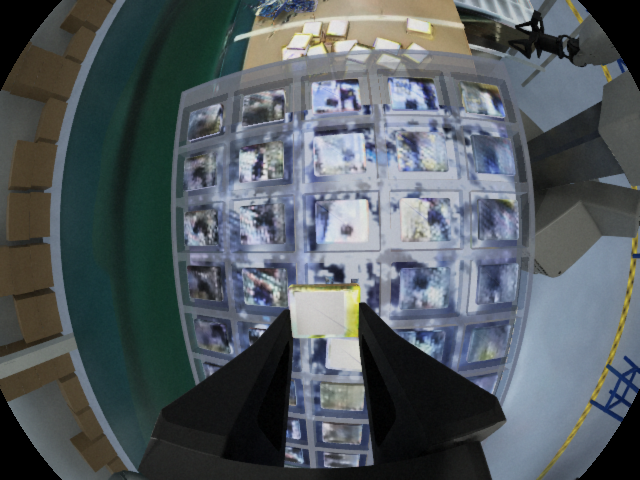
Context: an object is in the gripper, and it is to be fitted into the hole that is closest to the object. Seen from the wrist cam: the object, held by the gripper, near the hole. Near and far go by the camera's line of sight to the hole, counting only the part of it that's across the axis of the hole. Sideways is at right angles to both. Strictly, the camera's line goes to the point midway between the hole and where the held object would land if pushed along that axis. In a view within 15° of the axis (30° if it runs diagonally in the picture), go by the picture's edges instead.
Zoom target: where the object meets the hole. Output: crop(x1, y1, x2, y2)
crop(260, 200, 440, 380)
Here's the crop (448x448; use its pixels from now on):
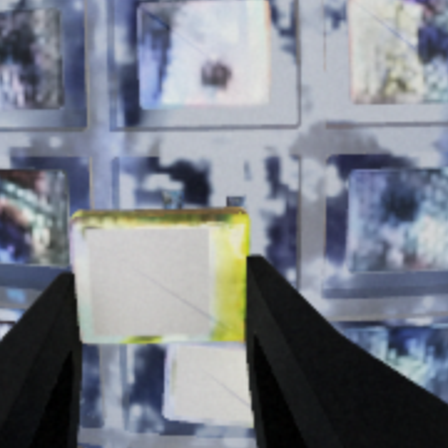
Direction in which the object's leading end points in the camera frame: [0.02, -0.14, 0.99]
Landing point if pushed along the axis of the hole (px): (185, 225)
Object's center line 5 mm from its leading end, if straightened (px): (156, 281)

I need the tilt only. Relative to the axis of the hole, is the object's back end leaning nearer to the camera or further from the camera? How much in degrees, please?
Further, 1°
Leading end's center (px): (161, 272)
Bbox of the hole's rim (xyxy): [110, 154, 302, 300]
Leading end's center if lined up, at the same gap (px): (186, 278)
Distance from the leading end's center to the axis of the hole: 5.0 mm
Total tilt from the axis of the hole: 11°
